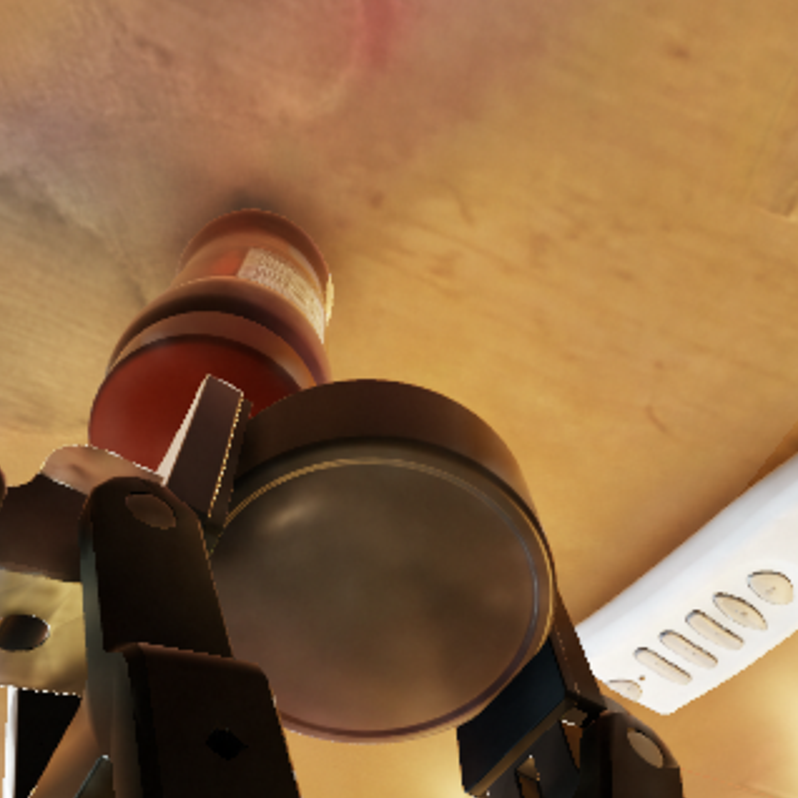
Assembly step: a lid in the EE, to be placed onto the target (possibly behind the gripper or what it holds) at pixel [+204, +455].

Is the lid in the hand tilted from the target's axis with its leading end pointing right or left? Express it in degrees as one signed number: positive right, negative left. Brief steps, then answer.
Leading end at (363, 535)
10 mm back along its center line: (364, 574)
If it were straight, that would be at (366, 573)
The difference has a component of 1.4 px left
At about 7.12 px/mm, that's 1.4 / 7.12 = 0.2 mm
Its tail end leans asin(0.2 / 10) = 1° that way, so its leading end points right
So: 1

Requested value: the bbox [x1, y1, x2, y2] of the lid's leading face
[198, 377, 530, 661]

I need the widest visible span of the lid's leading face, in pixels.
333 px

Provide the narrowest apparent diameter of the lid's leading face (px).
284 px

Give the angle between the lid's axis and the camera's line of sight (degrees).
33°

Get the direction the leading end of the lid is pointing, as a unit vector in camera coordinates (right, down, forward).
[0.03, -0.55, 0.83]

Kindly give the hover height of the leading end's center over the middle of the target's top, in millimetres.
22.5 mm

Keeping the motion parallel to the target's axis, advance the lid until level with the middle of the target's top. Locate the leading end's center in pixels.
(358, 467)
